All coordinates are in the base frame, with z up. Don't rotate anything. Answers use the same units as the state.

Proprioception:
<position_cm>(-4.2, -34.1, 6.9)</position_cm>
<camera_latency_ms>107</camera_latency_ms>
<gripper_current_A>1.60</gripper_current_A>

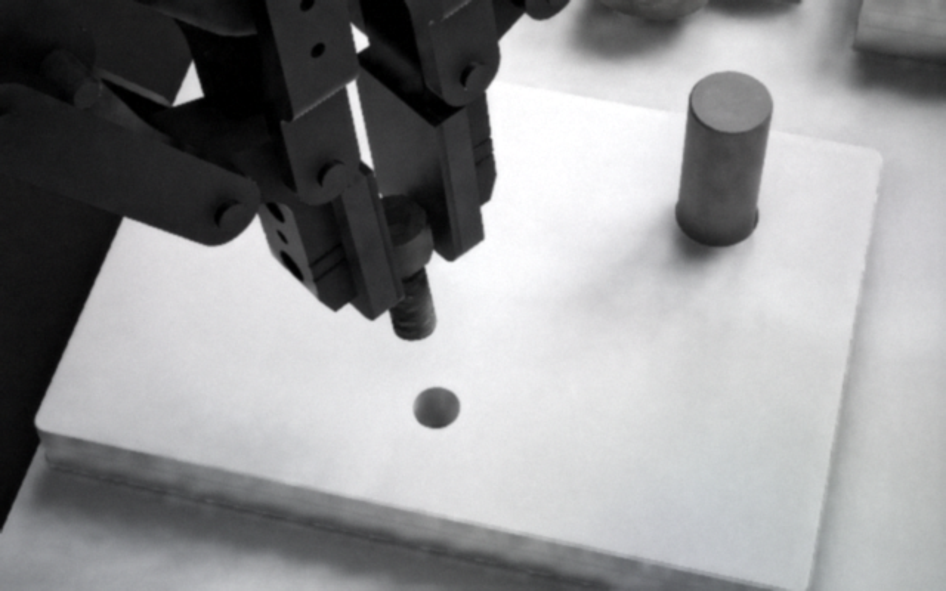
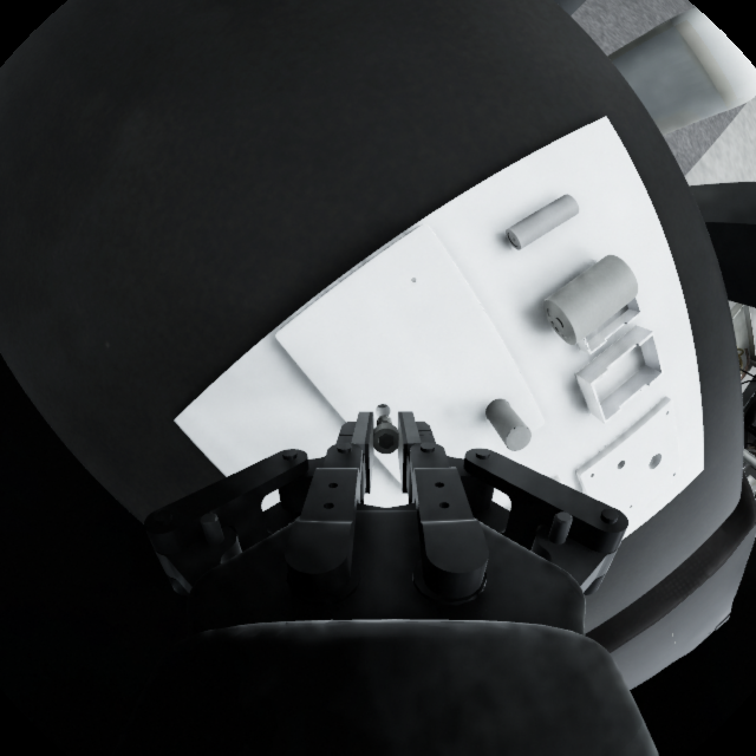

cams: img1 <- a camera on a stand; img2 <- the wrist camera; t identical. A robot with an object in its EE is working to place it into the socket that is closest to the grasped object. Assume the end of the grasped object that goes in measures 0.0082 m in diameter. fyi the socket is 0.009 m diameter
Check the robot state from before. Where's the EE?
(-4.2, -34.1, 6.9)

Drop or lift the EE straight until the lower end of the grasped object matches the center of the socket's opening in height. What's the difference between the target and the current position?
(0.0, 0.0, -2.3)

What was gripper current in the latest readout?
1.60 A
